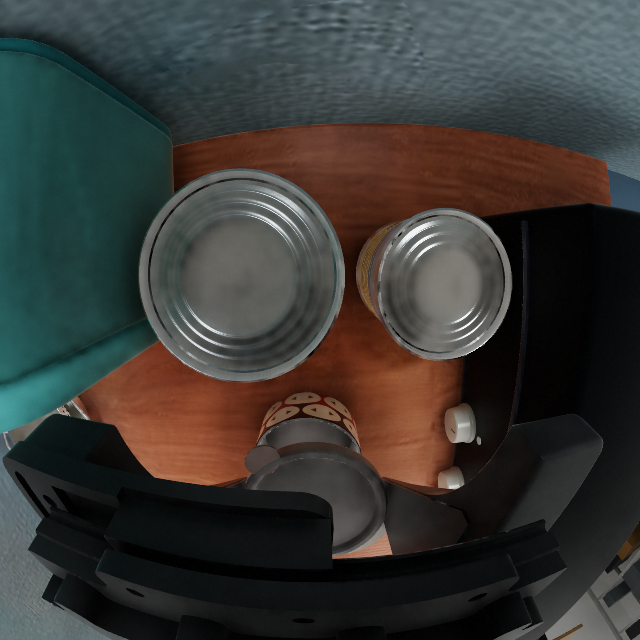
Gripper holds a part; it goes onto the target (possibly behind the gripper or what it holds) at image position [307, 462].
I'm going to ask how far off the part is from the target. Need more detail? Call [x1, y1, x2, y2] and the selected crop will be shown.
[160, 330, 420, 590]
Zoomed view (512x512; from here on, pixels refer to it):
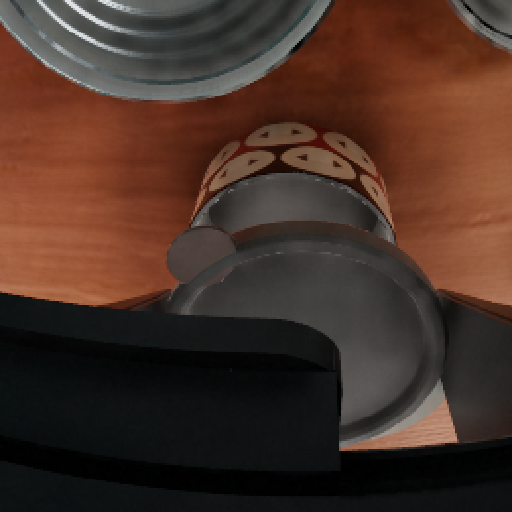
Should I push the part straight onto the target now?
Not yet. Swing the part's rear end 9° away from the viewer, pivoting on its leading end. Shift the part 4.2 mm to the left and 5.0 mm away from the viewer. Then slide it straight on.
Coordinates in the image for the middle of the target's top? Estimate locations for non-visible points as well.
(290, 260)
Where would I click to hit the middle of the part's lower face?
(304, 336)
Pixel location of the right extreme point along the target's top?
(397, 261)
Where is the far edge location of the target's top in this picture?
(289, 333)
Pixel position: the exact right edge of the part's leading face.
(441, 335)
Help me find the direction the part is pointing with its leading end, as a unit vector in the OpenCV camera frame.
[0.00, -0.06, 1.00]
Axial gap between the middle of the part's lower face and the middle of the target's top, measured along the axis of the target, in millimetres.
36.5 mm
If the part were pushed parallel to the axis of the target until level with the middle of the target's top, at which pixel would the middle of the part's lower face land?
(305, 248)
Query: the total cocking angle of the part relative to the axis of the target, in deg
9
